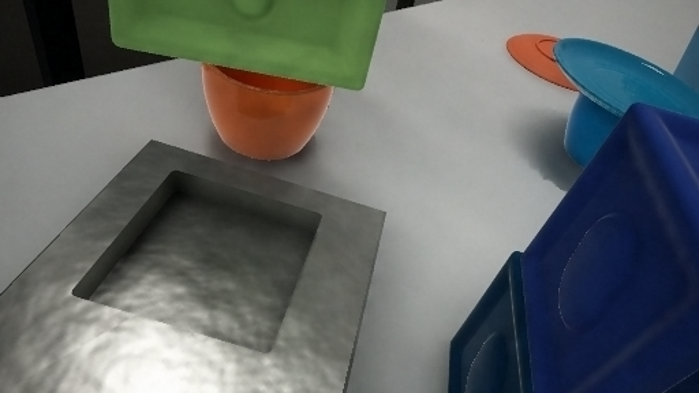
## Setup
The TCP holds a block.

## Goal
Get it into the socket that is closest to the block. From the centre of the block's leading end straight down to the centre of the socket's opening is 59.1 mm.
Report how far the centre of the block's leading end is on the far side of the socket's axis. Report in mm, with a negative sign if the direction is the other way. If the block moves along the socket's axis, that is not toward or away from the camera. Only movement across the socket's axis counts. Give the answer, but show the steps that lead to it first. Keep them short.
Lower end at (257, 34), socket at (214, 248)
Gap along the axis ≈ 59.1 mm
Pushed straight in, it lands at (244, 194)
Its miss has a component of 55.0 px to the far side
Scale that way ≈ 2.23 px/mm
Offset = 55.0 / 2.23 = 24.7 mm
Answer: 24.7
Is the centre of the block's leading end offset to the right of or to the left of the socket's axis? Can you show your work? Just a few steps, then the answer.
Lower end at (257, 34), socket at (214, 248)
Gap along the axis ≈ 59.1 mm
Pushed straight in, it lands at (244, 194)
Its miss has a component of 27.3 px right
Scale that way ≈ 3.13 px/mm
Offset = 27.3 / 3.13 = 8.7 mm
Answer: Right
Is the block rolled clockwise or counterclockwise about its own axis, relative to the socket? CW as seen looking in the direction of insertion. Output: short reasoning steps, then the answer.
Across its lower end, its midline runs from (150, 12) to (356, 54)
Matched to the socket, that would run from (160, 6) to (355, 62)
So it's rolled about 13° counterclockwise
Answer: Counterclockwise
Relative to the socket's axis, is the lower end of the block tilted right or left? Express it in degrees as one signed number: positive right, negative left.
-1
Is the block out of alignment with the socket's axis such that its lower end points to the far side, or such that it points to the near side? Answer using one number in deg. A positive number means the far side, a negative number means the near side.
-7
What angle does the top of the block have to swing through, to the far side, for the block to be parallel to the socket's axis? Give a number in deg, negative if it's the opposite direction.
-7
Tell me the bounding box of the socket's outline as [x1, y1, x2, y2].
[68, 168, 323, 357]
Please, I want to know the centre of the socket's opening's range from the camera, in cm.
14.8 cm
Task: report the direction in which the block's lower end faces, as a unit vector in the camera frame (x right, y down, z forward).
[-0.21, 0.79, 0.57]
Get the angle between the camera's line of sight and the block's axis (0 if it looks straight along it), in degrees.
72°
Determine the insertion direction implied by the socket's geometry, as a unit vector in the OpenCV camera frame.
[-0.21, 0.71, 0.67]
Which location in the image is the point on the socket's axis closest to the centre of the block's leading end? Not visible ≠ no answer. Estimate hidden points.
(217, 78)
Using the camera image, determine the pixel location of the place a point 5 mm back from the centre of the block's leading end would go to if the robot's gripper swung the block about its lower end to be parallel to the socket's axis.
(258, 15)
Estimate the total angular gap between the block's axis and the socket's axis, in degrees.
7°
